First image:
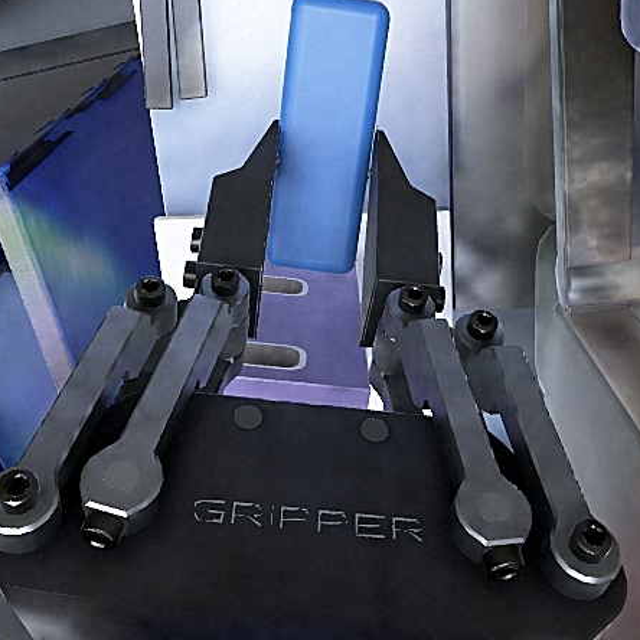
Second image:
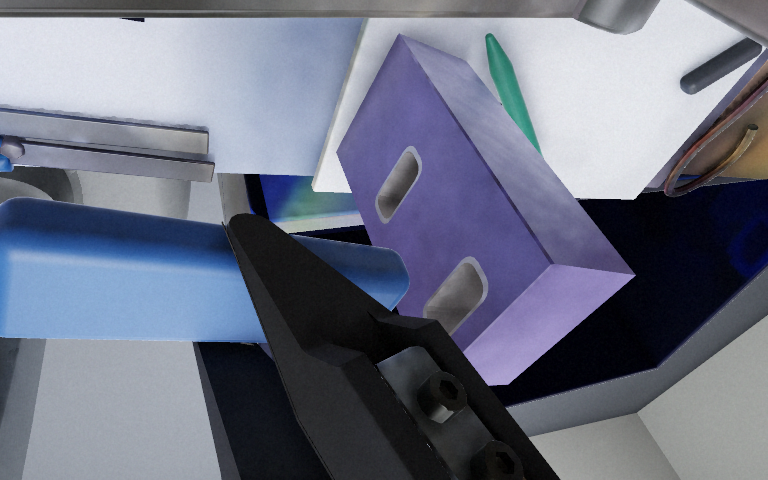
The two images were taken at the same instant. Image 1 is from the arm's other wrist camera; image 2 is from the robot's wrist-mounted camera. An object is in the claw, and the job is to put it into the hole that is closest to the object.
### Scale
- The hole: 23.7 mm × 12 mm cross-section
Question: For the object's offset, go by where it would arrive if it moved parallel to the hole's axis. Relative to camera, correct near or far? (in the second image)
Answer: Far
